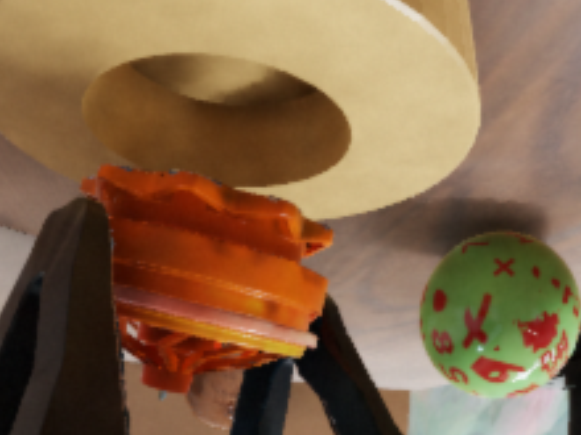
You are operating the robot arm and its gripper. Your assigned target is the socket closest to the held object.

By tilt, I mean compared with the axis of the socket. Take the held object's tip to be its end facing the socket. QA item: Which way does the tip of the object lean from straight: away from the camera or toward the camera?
The tip leans 8° toward the camera.

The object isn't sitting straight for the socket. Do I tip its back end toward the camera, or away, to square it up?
Toward

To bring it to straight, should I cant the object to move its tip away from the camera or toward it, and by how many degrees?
Tip away from the camera, 8°

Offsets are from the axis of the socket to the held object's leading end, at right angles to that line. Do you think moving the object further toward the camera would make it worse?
No

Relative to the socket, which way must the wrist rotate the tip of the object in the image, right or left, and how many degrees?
Left, 6 degrees

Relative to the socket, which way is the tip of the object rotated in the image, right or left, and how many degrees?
Right, 6 degrees

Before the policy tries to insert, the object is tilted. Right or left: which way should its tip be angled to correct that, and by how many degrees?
Left, 6 degrees
